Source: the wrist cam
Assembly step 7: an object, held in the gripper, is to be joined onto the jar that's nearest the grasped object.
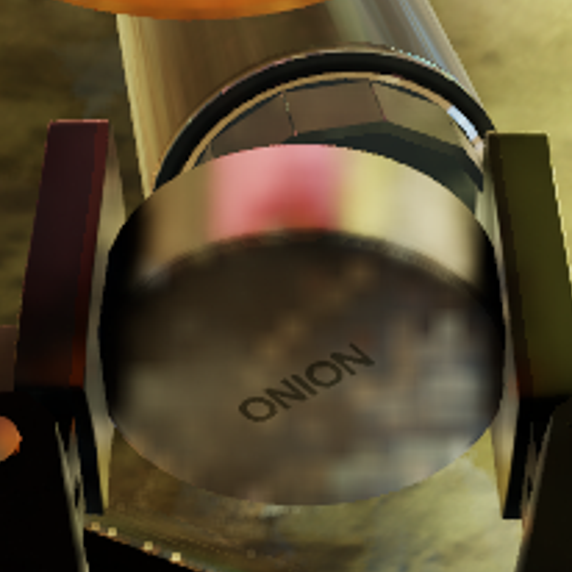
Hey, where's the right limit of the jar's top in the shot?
(508, 216)

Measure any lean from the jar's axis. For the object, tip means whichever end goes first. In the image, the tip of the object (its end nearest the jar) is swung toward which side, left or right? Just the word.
right

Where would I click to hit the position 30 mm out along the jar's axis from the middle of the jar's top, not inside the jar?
(408, 443)

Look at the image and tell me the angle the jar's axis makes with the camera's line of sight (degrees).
37°

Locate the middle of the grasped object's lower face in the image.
(303, 296)

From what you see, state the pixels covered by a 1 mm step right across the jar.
8.9

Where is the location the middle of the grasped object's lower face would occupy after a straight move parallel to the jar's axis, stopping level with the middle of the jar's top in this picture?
(295, 270)

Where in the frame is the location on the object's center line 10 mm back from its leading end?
(303, 364)

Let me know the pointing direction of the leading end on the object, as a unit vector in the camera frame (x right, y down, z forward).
[-0.03, -0.69, 0.72]

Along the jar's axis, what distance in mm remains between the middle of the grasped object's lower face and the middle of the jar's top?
5.0 mm

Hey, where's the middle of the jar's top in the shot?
(349, 265)

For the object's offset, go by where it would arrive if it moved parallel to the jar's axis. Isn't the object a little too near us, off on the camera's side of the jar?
Yes

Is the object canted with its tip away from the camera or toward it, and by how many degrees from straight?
Tip toward the camera, 6°

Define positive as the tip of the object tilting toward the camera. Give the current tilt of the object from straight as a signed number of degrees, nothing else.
6
